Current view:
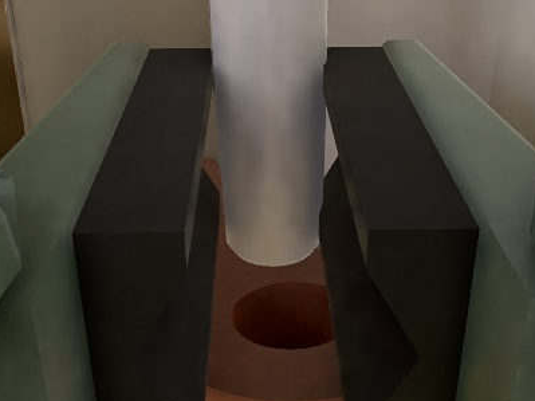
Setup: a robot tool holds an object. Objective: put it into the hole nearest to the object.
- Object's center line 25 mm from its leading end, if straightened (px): (268, 50)
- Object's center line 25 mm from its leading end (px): (269, 50)
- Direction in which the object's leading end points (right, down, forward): [0.02, 0.84, 0.54]
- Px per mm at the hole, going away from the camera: 3.9
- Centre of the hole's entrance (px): (292, 313)

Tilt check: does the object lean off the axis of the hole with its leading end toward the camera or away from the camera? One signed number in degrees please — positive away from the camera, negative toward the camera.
+0.1
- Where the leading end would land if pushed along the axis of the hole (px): (276, 324)
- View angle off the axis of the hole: 57.0 degrees
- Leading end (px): (274, 247)
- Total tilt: 0.4 degrees
